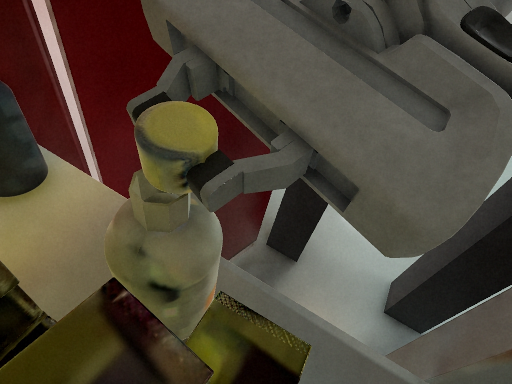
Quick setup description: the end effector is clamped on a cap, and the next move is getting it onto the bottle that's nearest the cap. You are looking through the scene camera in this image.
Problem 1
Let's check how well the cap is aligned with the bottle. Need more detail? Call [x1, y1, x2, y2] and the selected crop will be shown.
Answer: [110, 80, 260, 230]
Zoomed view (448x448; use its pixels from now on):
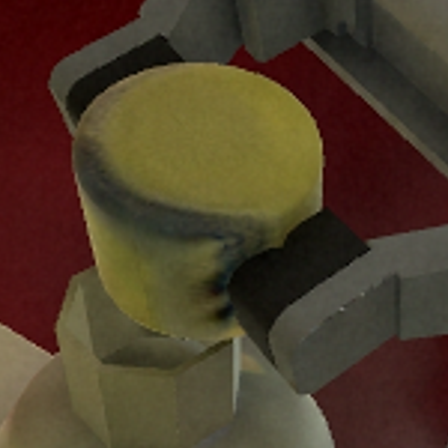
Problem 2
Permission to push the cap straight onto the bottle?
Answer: Not yet. Tilt the cap's top 2 degrees to the right and 7 degrees further from the camera, pivoting on its leading end. Move the cap 9.3 mm to the left and 5.5 mm nearer to the camera. Then guide it straight on.
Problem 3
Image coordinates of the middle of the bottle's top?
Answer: [152, 308]
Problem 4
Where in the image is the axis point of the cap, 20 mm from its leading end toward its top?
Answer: [202, 166]
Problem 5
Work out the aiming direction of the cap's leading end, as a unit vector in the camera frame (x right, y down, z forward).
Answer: [-0.15, 0.55, 0.82]
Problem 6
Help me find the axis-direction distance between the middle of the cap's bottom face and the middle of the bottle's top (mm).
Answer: 5.9 mm
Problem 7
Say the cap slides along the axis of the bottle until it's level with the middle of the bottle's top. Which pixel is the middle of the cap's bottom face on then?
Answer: [211, 281]
